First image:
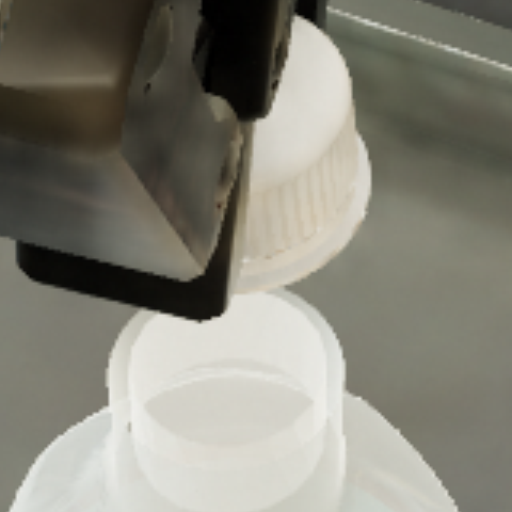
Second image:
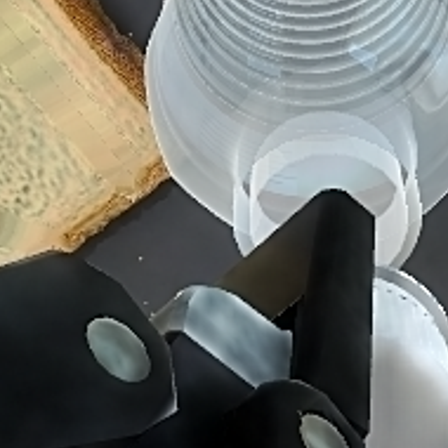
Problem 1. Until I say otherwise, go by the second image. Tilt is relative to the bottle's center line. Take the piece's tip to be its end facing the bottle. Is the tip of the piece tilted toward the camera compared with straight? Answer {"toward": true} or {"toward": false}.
{"toward": false}

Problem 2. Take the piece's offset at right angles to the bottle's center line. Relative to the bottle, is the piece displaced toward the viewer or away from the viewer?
Away from the viewer
